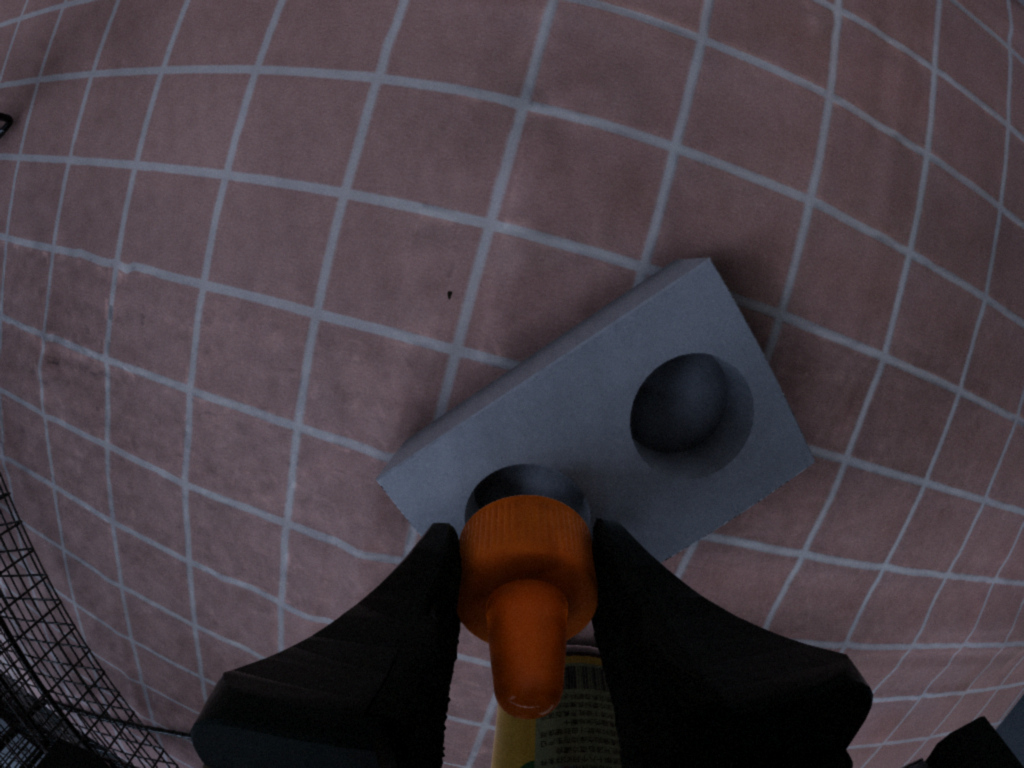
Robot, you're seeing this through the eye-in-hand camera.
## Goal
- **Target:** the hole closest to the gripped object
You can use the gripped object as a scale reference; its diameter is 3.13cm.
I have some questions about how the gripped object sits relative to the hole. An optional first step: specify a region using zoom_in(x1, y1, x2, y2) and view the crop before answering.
zoom_in(300, 318, 750, 768)
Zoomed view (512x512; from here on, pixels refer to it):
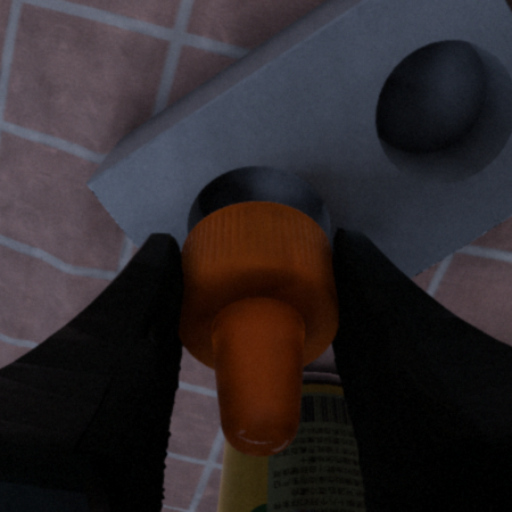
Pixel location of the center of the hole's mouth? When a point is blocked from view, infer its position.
[258, 232]
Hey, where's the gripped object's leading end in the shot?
[256, 262]
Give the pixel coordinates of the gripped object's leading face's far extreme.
[252, 316]
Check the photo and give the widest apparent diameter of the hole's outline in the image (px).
143 px
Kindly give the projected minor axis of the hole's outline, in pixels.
124 px
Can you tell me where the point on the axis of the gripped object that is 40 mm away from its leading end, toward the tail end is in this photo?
[262, 419]
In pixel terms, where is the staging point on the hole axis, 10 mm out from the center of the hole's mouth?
[257, 254]
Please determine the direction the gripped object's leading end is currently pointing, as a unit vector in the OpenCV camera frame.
[0.00, -0.34, 0.94]
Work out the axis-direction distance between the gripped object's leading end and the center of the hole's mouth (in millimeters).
14 mm
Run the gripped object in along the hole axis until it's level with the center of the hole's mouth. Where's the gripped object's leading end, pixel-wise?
[258, 231]
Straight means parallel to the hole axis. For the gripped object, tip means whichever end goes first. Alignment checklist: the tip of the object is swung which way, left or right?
left
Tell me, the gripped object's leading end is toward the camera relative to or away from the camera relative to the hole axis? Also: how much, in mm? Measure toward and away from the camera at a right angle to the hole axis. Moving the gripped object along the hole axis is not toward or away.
0 mm
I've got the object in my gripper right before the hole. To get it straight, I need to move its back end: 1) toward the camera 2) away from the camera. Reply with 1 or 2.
1
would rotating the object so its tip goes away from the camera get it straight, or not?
yes
